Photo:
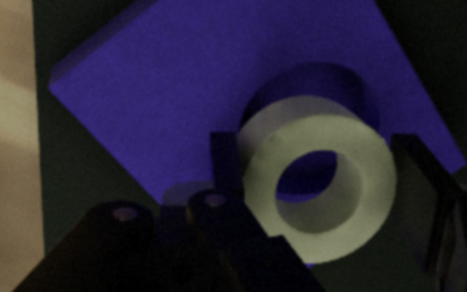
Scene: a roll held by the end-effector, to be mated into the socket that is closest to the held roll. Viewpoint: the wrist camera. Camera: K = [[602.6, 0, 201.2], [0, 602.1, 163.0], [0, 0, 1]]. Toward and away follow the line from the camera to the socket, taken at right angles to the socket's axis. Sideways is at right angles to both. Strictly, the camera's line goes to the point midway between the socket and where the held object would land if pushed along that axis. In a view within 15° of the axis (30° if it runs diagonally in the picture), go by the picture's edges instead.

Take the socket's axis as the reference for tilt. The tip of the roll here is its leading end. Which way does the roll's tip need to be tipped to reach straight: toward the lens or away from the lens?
Toward the lens, by 6°.
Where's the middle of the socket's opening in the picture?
(309, 131)
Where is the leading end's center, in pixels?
(298, 166)
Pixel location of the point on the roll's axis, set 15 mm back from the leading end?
(314, 186)
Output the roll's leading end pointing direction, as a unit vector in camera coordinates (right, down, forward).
[-0.13, -0.36, 0.92]
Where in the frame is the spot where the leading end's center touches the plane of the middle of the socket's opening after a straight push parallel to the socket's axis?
(286, 146)
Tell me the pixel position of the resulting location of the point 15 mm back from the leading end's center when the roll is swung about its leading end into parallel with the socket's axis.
(314, 191)
